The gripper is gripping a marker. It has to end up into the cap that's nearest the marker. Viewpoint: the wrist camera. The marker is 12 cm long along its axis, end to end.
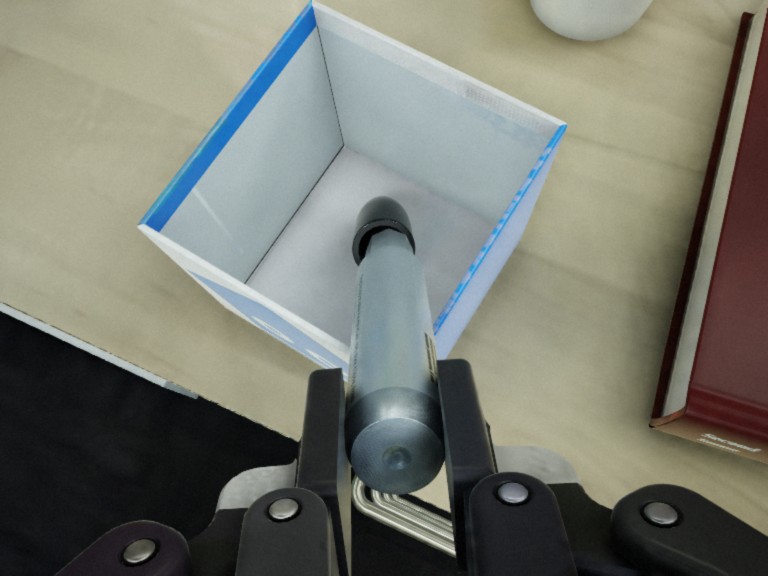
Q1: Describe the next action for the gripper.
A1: Move the marker 1.9 mm left. Then slide it straight in.
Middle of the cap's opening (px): (383, 250)
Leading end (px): (389, 251)
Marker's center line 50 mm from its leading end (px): (390, 310)
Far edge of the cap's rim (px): (385, 274)
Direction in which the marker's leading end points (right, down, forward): [0.00, -0.38, 0.92]
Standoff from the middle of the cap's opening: 0.6 mm
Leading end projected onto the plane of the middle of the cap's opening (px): (389, 250)
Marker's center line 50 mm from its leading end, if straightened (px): (392, 307)
